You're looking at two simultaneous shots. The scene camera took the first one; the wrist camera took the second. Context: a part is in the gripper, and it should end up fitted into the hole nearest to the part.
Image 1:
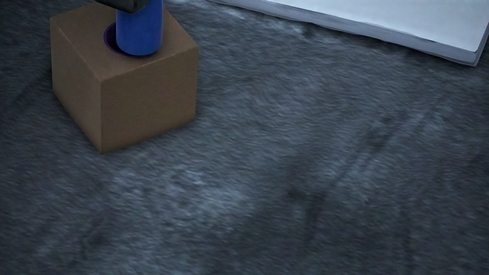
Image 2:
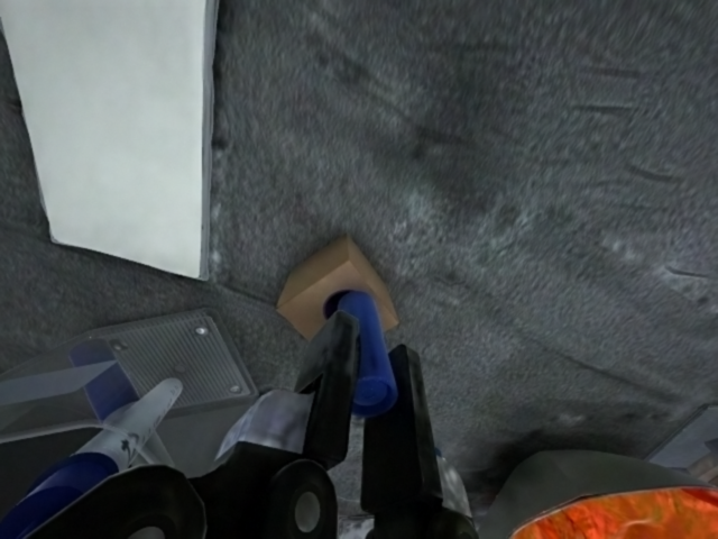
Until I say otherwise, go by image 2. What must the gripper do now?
Shift the part 4 mm left and 3 mm farther from the camera. Then guide it straight in.
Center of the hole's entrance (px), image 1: (132, 37)
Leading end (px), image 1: (139, 40)
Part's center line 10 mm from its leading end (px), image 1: (139, 19)
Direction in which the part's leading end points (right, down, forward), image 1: [-0.07, 0.70, 0.71]
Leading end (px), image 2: (356, 307)
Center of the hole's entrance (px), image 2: (346, 310)
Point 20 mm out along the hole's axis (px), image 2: (348, 340)
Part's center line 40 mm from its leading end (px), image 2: (367, 383)
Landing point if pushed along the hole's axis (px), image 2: (356, 304)
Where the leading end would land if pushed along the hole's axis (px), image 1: (138, 45)
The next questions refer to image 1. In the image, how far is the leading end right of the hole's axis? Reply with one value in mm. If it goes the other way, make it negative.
2
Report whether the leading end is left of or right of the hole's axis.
Right
